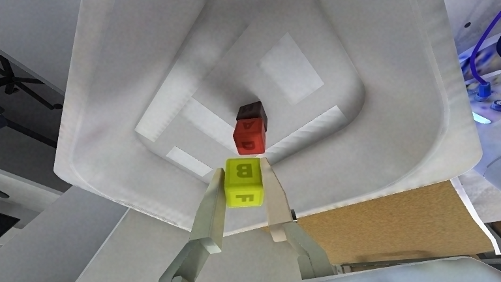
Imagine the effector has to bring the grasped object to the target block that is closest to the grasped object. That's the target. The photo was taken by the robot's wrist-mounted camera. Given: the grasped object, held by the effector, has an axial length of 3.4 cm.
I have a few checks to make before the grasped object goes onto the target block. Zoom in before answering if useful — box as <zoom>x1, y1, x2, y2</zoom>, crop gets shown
<zoom>190, 120, 290, 220</zoom>
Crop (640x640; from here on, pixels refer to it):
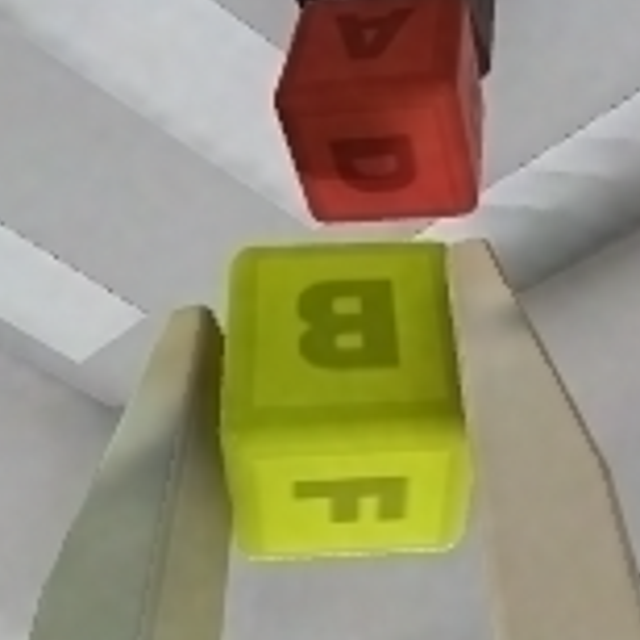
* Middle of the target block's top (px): [377, 164]
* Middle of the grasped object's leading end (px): [342, 305]
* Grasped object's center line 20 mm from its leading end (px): [347, 412]
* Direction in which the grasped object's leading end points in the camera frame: [-0.07, -0.66, 0.75]
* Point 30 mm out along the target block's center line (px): [355, 289]
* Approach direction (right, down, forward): [0.11, -0.66, 0.75]
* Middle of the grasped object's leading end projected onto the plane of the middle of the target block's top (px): [368, 165]
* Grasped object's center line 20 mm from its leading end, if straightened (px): [322, 412]

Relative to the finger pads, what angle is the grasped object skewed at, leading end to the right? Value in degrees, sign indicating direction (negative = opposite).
0.5

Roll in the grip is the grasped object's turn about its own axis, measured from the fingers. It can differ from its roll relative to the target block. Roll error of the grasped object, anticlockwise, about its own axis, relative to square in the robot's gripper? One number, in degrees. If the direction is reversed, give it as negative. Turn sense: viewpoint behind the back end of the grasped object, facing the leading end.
-16.7

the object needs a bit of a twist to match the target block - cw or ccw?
ccw

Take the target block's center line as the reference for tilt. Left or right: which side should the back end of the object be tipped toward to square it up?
Left

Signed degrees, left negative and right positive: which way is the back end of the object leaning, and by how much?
+10.5°
